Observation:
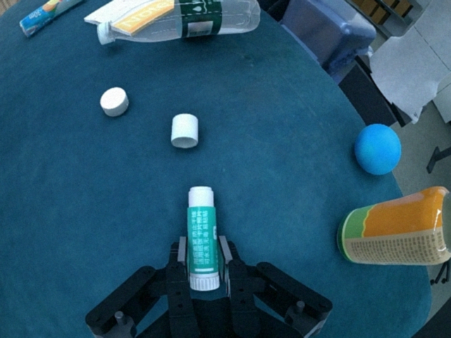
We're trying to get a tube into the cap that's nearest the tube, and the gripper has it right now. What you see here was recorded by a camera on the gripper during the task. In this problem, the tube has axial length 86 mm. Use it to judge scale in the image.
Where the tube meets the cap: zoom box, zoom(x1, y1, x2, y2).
zoom(120, 100, 320, 300)
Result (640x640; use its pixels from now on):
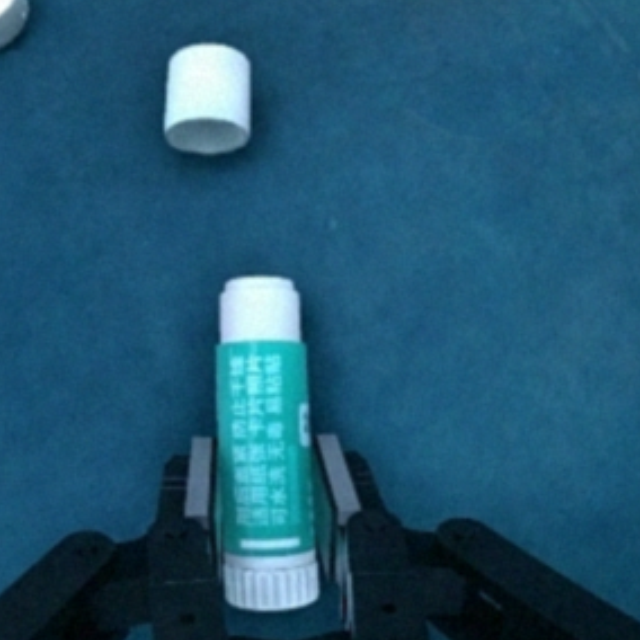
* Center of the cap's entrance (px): [206, 137]
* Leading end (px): [259, 284]
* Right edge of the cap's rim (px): [243, 137]
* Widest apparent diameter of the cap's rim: 73 px
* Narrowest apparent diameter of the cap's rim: 31 px
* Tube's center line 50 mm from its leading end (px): [265, 469]
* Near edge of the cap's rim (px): [205, 120]
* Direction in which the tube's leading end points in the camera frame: [-0.05, -0.95, 0.30]
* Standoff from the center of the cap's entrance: 43.9 mm
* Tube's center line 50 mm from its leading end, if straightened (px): [265, 469]
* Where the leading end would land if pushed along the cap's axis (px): [257, 137]

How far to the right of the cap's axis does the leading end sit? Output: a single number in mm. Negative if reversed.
+15.0

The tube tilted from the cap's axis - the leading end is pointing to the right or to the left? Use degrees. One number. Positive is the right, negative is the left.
0
